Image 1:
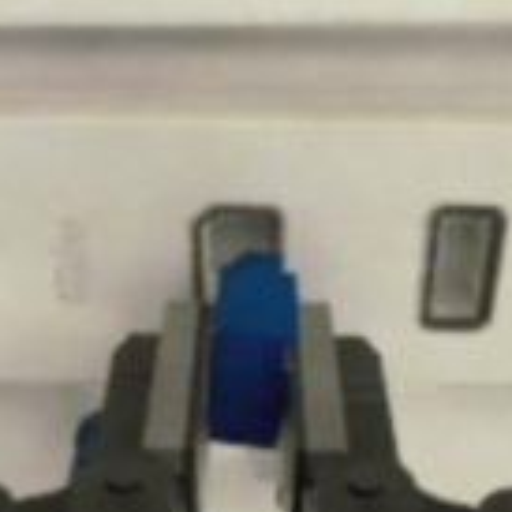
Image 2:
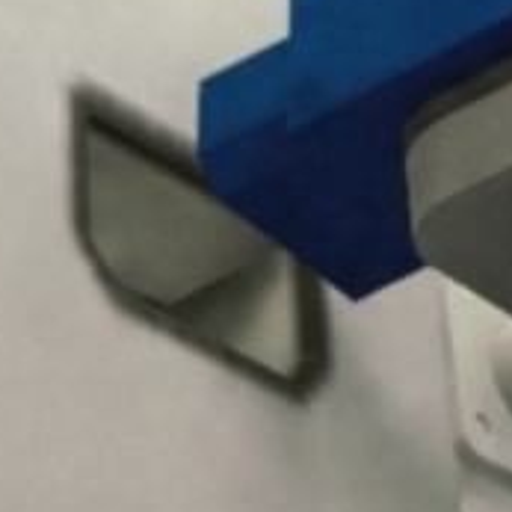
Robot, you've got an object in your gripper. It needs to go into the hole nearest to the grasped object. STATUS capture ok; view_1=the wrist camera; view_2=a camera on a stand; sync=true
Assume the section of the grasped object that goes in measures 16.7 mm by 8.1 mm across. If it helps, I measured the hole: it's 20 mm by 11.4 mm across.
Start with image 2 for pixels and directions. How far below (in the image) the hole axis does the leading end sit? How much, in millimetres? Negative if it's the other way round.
-0.5
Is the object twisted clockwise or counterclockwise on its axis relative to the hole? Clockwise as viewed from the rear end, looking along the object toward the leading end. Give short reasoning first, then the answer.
Across its leading end, its midline runs from [196, 130] to [373, 269]
Matched to the hole, that would run from [196, 146] to [372, 253]
So it's rolled about 8° clockwise
Answer: Clockwise
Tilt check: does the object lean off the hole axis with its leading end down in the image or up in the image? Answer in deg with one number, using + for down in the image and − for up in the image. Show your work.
Leading end at [287, 201]
10 mm back along its center line: [419, 134]
If it were straight, that would be at [418, 132]
The difference has a component of 2.0 px down in the image
At about 17.05 px/mm, that's 2.0 / 17.05 = 0.1 mm
Its rear end leans asin(0.1 / 10) = 1° that way, so its leading end points up in the image
Answer: -1
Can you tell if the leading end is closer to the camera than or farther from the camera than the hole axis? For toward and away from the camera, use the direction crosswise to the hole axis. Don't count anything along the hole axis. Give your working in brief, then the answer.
Image 2: leading end at [287, 201], hole at [205, 253]
Image 1: leading end at [250, 294], hole at [236, 268]
Let g be the gap along the axis, d the offset away from image 2's camera, and s the offset downward in image 2
s ≈ -0.5 mm
In image 2 it looks 5.8 mm out along the axis: 0.85 g + 0.53 d = 5.8
In image 1 it looks 2.5 mm across the axis (right is positive): 0.67 d - 0.74 s = 2.5
Solving: g = 4.8 mm, d = 3.2 mm
Answer: Farther
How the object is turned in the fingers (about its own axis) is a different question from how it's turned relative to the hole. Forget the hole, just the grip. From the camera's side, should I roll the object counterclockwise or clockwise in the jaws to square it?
counterclockwise
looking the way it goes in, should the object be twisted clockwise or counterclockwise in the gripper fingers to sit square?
counterclockwise
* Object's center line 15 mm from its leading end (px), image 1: [248, 347]
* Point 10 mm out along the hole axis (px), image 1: [235, 300]
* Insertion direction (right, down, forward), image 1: [0.03, -0.60, 0.80]
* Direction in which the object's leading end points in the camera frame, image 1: [0.04, -0.61, 0.79]
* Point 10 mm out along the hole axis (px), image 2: [334, 185]
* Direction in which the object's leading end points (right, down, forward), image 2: [-0.81, 0.40, 0.44]
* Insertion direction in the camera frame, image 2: [-0.80, 0.40, 0.44]
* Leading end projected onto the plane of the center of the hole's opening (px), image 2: [226, 233]
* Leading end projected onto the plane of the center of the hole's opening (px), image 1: [251, 279]
